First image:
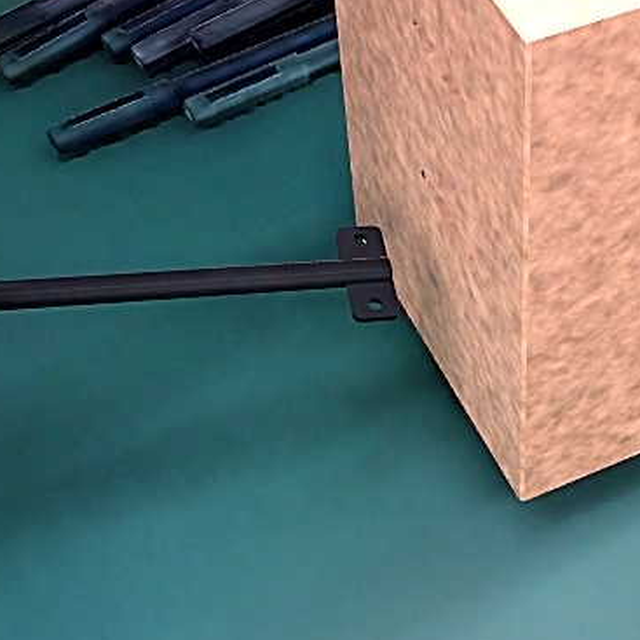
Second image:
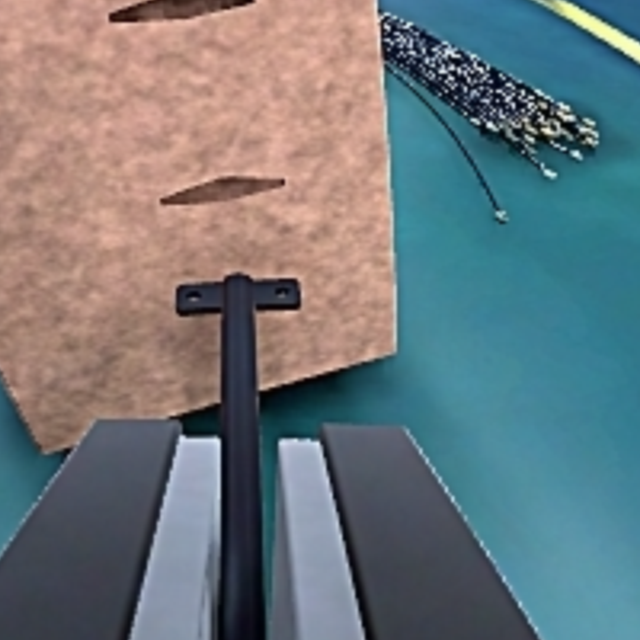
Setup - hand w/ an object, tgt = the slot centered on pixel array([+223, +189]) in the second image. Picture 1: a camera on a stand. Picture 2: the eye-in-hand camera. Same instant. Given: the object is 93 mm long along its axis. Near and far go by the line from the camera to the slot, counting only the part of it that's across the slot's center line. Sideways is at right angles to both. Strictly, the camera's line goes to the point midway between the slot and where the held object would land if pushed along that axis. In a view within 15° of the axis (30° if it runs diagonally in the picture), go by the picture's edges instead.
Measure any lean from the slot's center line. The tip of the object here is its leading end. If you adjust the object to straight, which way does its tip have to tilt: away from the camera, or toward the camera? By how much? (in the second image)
Toward the camera, 12 degrees

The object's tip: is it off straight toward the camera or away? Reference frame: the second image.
Away, by 12°.

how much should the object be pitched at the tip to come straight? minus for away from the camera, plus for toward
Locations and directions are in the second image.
+12°

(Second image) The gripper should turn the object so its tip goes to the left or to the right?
So the tip goes to the left.

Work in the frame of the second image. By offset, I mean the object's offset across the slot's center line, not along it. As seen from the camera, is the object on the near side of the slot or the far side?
far

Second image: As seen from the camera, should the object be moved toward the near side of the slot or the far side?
near

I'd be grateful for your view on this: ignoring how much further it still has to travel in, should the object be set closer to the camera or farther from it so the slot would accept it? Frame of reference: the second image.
closer
